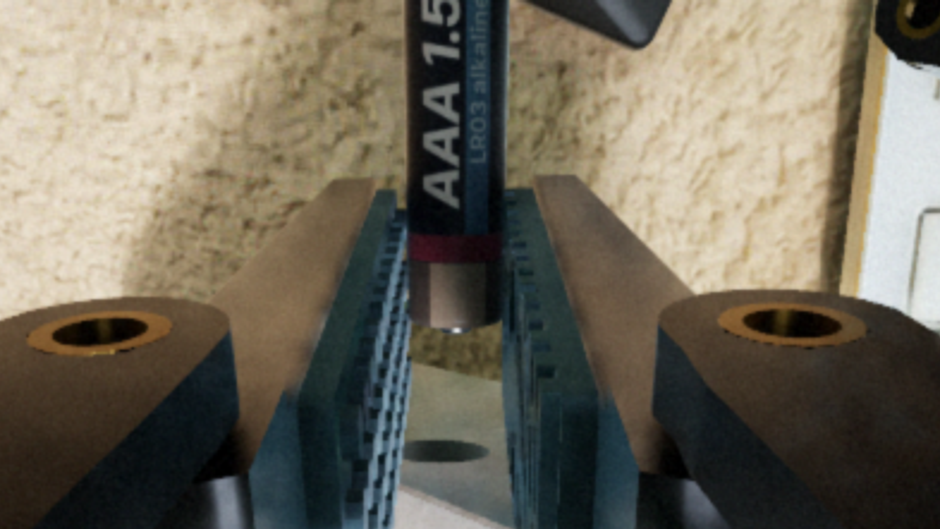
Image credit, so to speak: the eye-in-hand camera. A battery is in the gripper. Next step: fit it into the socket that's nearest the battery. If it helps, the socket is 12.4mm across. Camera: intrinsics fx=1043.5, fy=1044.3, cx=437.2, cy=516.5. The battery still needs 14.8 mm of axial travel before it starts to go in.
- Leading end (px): (455, 331)
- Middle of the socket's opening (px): (437, 450)
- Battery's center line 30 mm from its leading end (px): (456, 23)
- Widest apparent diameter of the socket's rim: 104 px
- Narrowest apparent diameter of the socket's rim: 23 px
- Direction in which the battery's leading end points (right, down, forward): [0.00, 0.93, 0.36]
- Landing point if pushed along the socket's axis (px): (453, 465)

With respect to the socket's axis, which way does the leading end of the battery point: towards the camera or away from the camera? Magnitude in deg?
Away, 5.2°

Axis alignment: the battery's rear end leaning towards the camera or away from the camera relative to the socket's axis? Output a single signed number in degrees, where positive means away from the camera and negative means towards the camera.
-5.2

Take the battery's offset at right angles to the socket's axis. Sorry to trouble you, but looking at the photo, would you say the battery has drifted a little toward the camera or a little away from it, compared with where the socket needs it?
toward

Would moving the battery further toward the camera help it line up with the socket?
No
